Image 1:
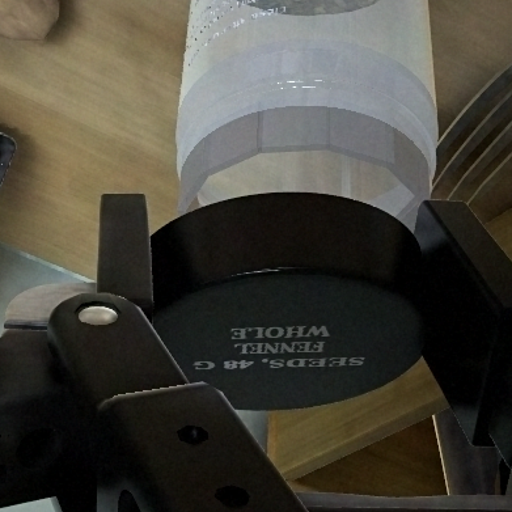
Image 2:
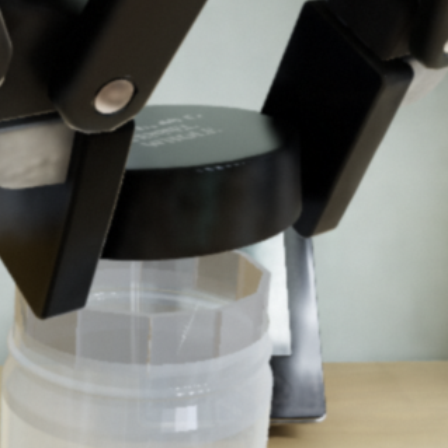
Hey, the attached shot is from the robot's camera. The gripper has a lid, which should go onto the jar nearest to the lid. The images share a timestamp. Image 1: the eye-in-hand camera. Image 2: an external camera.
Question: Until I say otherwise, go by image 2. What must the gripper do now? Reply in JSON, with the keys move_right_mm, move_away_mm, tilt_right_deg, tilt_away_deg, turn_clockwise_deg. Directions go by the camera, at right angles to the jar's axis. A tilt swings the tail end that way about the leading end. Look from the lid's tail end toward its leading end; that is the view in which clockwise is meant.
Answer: {"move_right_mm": -1.7, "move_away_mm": -4.9, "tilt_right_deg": 6, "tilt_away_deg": 2, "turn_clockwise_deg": 0}
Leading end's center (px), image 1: (272, 276)
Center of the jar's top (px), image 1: (302, 225)
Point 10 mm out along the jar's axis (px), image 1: (301, 275)
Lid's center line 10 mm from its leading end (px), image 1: (277, 331)
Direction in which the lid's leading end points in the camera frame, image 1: [0.01, -0.83, 0.55]
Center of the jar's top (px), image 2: (146, 269)
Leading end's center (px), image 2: (160, 210)
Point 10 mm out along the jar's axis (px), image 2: (149, 210)
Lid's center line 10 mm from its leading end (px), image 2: (157, 152)
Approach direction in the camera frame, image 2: [-0.09, 0.97, 0.24]
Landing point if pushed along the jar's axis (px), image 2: (157, 260)
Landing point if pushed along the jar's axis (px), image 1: (274, 233)

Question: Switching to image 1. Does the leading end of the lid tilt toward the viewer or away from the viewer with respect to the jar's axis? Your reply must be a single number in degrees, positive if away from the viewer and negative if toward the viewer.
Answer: -2.5

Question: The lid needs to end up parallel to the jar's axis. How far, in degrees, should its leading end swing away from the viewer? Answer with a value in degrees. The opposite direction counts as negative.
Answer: 2.5
